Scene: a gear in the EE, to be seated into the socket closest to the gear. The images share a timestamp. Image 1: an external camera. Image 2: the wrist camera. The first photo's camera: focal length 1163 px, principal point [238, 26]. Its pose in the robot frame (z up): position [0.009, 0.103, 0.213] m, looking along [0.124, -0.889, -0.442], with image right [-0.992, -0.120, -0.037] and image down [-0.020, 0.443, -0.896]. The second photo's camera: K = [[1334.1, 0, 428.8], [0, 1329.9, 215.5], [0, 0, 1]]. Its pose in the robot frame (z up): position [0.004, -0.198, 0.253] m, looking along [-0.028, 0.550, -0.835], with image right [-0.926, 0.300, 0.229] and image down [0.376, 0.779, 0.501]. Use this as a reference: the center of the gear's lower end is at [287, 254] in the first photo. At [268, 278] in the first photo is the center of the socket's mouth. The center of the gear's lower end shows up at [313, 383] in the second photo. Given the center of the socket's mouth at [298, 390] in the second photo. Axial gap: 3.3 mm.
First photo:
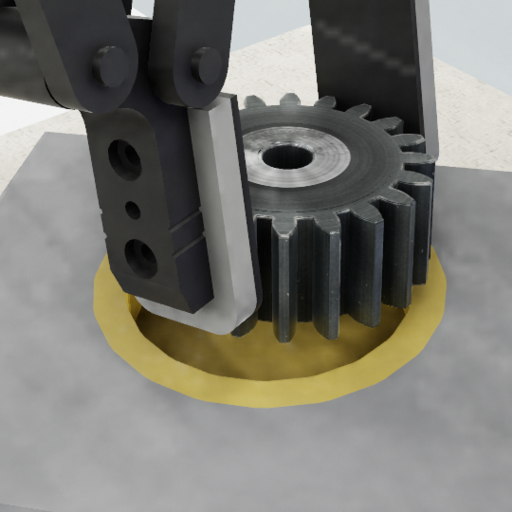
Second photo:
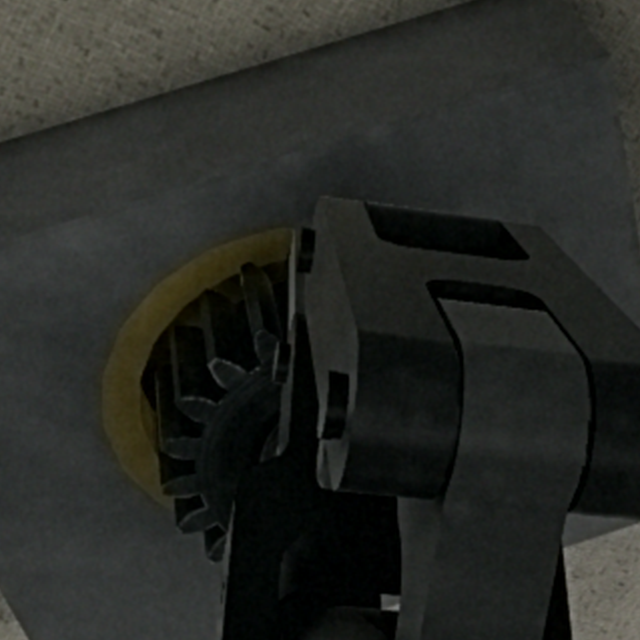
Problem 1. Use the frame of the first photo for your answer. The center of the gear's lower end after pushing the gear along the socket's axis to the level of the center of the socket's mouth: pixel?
[288, 269]

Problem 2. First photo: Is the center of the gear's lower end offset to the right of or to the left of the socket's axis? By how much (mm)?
3.5 mm right

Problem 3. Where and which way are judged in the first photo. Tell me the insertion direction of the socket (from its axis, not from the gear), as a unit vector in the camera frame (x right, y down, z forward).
[0.04, 0.90, 0.44]

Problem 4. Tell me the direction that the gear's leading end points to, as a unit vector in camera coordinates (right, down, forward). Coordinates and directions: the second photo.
[-0.22, -0.44, 0.87]

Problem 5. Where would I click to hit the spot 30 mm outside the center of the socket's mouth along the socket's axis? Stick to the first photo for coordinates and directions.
[264, 134]

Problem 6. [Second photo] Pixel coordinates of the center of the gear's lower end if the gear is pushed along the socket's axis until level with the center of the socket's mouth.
[310, 370]

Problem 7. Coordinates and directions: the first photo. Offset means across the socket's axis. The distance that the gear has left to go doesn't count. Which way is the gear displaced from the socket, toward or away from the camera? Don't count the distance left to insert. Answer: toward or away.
away

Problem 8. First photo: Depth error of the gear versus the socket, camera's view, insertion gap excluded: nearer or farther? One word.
farther

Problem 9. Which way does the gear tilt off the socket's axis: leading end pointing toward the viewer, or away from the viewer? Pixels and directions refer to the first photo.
Toward

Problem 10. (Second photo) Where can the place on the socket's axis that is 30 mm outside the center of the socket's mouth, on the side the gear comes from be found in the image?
[328, 516]

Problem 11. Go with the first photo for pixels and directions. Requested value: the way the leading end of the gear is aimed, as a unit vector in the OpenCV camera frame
[0.02, 0.92, 0.38]

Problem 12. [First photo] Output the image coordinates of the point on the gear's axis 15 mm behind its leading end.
[287, 181]

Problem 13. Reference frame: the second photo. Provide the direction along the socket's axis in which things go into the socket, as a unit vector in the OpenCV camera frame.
[-0.23, -0.50, 0.83]
